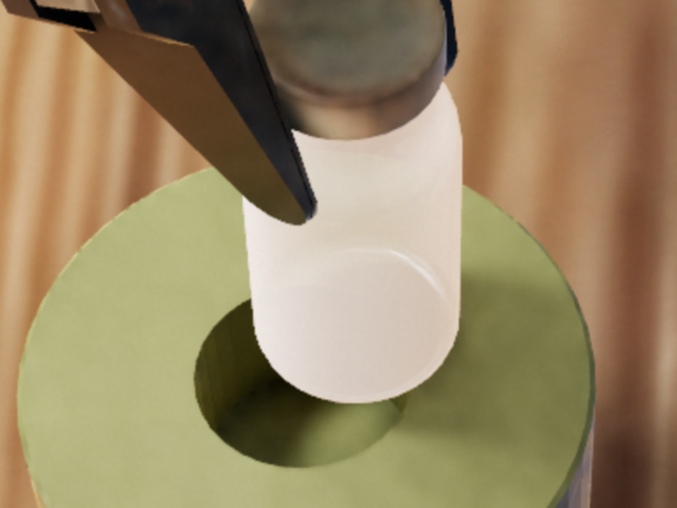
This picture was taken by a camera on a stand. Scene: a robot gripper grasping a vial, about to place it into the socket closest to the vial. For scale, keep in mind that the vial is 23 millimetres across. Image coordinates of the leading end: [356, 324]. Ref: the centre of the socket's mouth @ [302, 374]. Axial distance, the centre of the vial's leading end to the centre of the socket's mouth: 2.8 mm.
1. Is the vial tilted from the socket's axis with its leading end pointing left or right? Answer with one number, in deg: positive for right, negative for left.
-1
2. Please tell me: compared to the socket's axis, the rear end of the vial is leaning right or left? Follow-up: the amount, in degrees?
Right, 1°
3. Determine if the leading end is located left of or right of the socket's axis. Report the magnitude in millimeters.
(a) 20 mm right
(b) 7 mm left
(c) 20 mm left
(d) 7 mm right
d
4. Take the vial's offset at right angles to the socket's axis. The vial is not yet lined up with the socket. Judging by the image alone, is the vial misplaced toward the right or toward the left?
Toward the right
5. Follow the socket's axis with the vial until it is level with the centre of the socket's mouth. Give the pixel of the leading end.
[357, 338]
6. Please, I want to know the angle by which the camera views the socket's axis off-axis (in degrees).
34°
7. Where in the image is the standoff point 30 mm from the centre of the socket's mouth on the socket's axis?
[285, 214]
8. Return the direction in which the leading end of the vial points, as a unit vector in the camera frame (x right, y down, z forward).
[0.08, 0.58, 0.81]
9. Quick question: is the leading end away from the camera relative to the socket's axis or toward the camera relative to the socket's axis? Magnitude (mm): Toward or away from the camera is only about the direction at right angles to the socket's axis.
Away, 4 mm
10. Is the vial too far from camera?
Yes
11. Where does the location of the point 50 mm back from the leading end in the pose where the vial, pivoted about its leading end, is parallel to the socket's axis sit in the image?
[334, 33]
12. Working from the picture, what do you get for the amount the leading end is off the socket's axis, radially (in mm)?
8 mm
